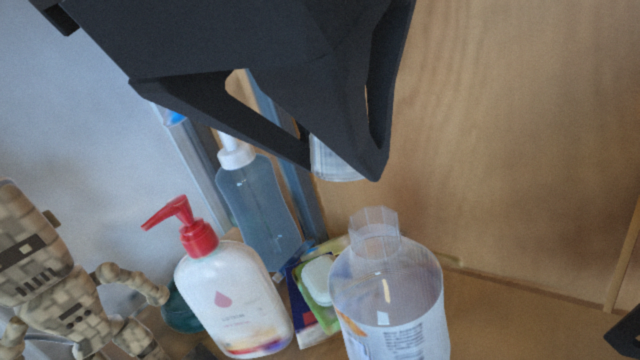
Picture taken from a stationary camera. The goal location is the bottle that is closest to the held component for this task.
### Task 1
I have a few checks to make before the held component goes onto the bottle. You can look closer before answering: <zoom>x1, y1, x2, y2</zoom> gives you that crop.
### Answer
<zoom>300, 130, 430, 260</zoom>
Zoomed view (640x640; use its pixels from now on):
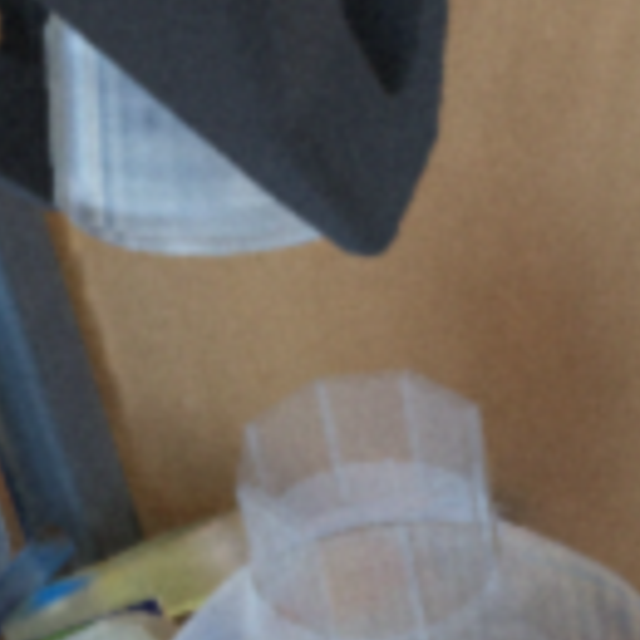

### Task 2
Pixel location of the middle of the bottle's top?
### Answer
(357,446)

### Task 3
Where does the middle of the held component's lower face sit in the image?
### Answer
(219,210)

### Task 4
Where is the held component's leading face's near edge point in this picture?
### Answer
(232,257)

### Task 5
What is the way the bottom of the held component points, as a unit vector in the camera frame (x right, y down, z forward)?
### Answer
[0.07, 0.95, 0.31]

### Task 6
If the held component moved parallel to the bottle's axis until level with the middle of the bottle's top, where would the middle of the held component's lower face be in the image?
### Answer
(268,417)

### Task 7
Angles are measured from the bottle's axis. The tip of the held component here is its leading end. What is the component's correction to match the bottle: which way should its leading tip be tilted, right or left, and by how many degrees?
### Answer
Right, 9.9 degrees

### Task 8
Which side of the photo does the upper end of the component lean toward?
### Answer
The right.

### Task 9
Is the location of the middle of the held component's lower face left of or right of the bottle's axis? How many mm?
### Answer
7.7 mm left

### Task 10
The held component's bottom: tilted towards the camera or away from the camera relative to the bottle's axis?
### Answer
towards

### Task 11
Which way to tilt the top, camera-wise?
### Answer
Toward the camera.

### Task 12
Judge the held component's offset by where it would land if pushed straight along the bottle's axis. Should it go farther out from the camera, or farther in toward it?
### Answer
Farther in toward the camera, 7.0 mm.

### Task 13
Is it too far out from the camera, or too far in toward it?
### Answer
Too far out from the camera, 7.0 mm.
